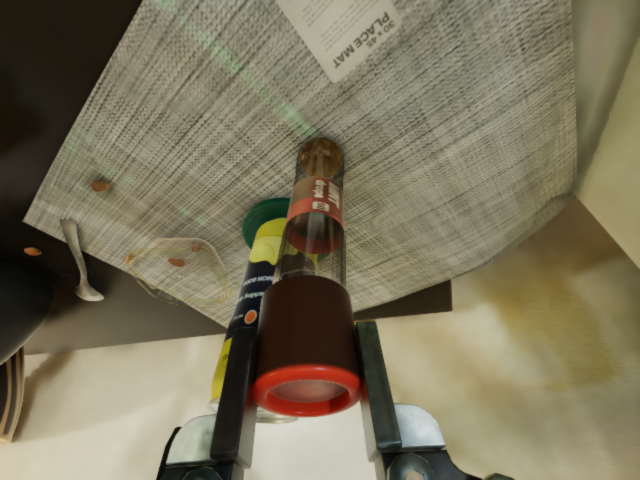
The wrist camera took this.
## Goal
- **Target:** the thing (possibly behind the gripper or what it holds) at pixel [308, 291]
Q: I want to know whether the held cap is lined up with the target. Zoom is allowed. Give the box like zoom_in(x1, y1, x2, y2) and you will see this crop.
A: zoom_in(230, 220, 440, 430)
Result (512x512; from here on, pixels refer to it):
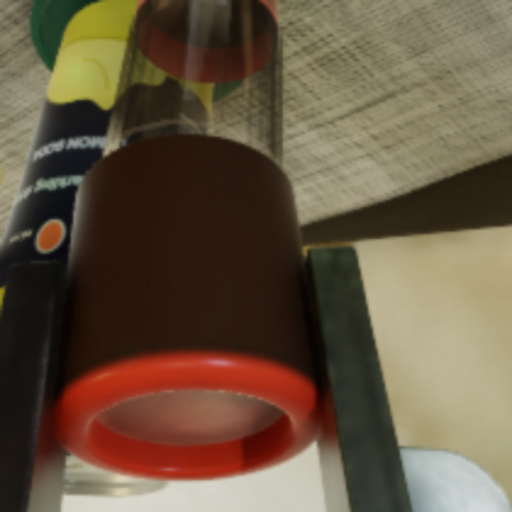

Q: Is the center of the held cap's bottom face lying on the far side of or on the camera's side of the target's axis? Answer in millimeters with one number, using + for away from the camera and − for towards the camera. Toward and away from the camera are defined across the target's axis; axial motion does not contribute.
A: 0

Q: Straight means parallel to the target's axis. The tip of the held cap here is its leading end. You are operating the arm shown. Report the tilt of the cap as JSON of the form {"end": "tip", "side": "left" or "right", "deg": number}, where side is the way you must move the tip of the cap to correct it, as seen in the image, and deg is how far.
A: {"end": "tip", "side": "right", "deg": 5.0}

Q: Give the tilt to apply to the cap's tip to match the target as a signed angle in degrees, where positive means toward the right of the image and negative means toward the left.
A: +5.0°

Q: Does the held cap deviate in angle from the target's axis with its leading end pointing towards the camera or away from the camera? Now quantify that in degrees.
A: Away, 7.1 degrees

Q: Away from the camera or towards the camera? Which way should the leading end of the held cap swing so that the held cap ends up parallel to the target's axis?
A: Towards

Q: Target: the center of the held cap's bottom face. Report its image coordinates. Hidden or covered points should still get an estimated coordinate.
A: (186, 207)

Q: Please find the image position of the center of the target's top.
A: (191, 173)

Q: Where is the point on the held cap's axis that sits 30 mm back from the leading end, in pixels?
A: (185, 379)

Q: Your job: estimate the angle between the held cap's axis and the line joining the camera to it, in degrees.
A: 53.6 degrees

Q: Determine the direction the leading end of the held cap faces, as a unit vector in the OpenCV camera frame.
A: [-0.03, -0.65, 0.76]

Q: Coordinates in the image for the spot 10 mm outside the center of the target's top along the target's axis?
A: (186, 222)

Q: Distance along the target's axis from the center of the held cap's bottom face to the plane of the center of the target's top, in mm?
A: 7 mm

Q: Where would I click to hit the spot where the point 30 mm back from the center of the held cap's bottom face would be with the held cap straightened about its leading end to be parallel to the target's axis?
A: (166, 388)

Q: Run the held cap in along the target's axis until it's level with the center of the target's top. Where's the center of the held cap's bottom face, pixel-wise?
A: (190, 172)
